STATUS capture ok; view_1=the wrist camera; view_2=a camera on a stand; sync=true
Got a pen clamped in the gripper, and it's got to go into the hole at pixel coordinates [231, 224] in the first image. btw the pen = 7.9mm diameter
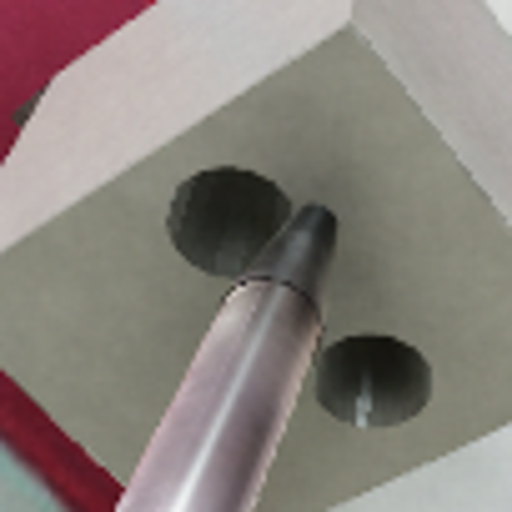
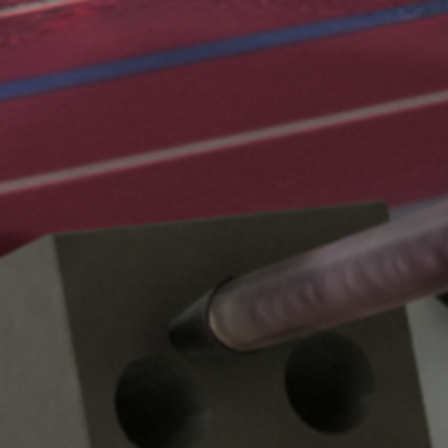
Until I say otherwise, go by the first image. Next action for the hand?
Tilt the pen's back end 8° to the right and 3° further from the camera, pivoting on its leading end. Move the pen 7.1 mm to the left and 3.0 mm further from the camera. Then slide it straight in.
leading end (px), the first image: (317, 219)
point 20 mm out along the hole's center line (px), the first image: (194, 370)
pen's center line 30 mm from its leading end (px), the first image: (222, 428)
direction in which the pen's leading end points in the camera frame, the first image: [0.23, -0.42, 0.88]
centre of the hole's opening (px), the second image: (163, 404)
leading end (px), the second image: (182, 335)
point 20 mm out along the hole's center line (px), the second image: (257, 372)
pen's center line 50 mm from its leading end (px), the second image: (382, 268)
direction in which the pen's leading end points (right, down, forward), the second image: [-0.26, 0.07, 0.96]
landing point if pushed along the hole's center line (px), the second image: (177, 337)
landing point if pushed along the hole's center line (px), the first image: (318, 212)
